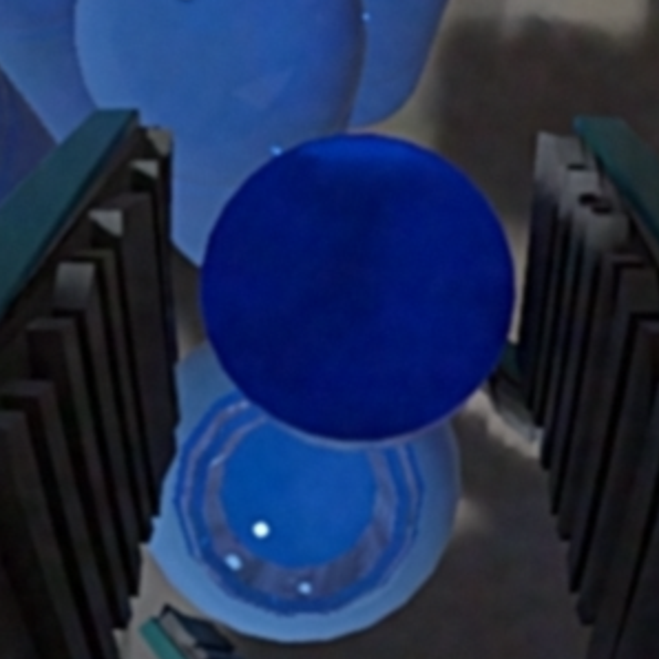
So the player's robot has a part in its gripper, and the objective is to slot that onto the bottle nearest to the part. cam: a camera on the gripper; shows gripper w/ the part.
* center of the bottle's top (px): (299, 504)
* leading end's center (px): (357, 307)
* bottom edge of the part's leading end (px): (357, 452)
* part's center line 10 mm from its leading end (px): (358, 286)
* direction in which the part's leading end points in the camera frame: [-0.03, 0.23, 0.97]
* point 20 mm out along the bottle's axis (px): (302, 522)
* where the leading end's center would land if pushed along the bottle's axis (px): (352, 316)
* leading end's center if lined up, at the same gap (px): (300, 510)
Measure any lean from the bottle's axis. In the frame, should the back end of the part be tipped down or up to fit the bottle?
down
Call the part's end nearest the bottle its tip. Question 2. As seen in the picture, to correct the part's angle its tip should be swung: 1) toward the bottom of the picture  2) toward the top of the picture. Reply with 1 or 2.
2
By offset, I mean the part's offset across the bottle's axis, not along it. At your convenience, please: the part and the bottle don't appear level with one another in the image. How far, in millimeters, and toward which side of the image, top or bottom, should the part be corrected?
Toward the bottom, 20 mm
